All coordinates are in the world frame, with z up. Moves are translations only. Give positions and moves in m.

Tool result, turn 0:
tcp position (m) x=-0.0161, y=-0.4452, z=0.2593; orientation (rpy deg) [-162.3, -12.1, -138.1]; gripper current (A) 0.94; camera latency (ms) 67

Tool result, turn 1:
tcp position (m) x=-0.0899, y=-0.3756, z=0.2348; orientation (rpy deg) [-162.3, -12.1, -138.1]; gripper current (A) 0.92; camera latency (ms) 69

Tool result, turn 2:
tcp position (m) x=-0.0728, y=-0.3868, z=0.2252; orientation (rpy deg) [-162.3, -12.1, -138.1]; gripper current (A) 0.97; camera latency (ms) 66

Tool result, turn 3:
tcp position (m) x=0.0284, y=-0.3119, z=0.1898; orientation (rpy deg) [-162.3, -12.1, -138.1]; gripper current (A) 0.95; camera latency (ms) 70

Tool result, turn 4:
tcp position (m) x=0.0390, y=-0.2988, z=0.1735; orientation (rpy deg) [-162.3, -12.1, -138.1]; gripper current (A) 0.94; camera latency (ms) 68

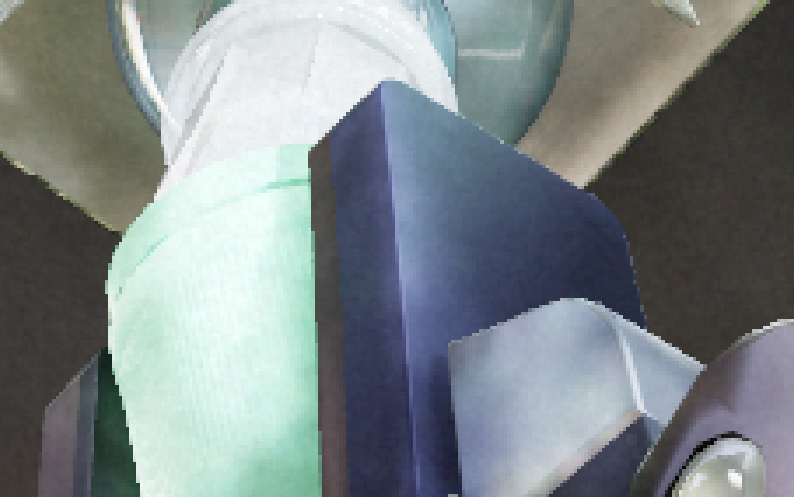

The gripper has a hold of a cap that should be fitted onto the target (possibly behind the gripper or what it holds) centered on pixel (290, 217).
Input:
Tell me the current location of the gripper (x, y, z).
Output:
x=0.0390, y=-0.2988, z=0.1735

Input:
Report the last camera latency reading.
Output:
68 ms

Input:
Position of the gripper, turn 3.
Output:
x=0.0284, y=-0.3119, z=0.1898
